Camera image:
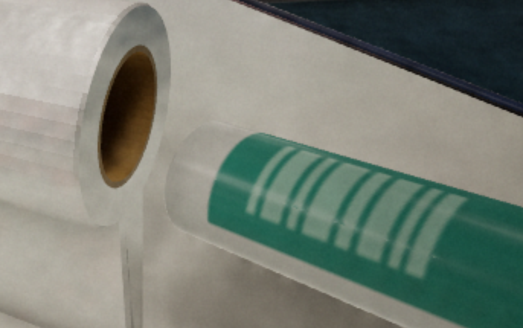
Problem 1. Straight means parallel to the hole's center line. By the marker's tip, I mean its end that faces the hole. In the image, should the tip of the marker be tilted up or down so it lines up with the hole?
down
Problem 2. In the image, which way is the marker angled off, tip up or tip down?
Tip up
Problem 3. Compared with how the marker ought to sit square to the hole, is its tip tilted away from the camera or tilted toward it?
Away from the camera
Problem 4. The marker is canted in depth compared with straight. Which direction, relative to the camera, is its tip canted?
Away from the camera
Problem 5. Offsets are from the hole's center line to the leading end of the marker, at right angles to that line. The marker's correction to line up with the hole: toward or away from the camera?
Toward
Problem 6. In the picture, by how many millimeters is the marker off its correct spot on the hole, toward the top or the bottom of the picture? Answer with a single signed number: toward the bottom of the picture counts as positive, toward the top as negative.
+6.2 mm
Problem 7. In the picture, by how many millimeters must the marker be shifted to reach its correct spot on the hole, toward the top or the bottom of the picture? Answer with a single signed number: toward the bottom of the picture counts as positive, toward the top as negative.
-6.2 mm
